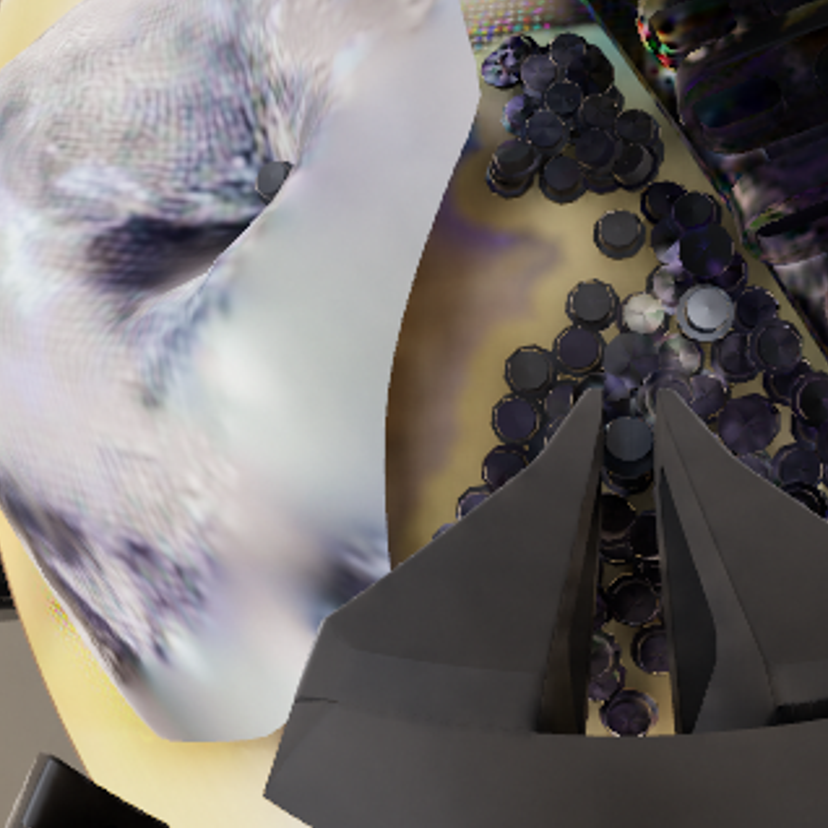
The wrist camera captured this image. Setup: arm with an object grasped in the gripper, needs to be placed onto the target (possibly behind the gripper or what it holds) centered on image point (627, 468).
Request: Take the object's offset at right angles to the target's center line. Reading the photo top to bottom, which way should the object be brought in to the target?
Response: Toward the bottom
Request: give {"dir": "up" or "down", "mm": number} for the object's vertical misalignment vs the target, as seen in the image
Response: {"dir": "up", "mm": 4.2}
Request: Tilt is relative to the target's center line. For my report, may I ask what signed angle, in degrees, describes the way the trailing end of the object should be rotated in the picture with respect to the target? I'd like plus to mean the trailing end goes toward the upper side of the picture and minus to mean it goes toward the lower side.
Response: -21°
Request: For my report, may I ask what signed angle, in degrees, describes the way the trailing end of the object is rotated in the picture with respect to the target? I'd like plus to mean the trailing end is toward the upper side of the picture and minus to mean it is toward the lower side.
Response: +21°
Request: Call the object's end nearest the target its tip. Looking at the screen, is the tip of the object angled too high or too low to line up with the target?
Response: Too low
